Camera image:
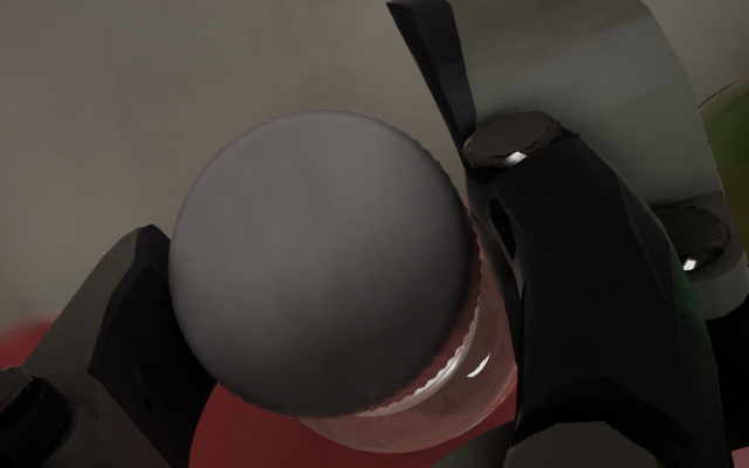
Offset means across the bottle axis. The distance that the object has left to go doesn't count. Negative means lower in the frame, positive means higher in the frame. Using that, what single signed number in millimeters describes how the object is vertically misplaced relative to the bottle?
+1.6 mm

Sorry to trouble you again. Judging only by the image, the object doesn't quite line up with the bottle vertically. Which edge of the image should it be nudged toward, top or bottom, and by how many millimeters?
Bottom, 1.6 mm

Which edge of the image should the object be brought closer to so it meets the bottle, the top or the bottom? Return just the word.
bottom

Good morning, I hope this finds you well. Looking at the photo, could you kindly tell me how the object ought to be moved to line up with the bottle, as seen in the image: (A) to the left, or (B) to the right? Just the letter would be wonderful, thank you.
A
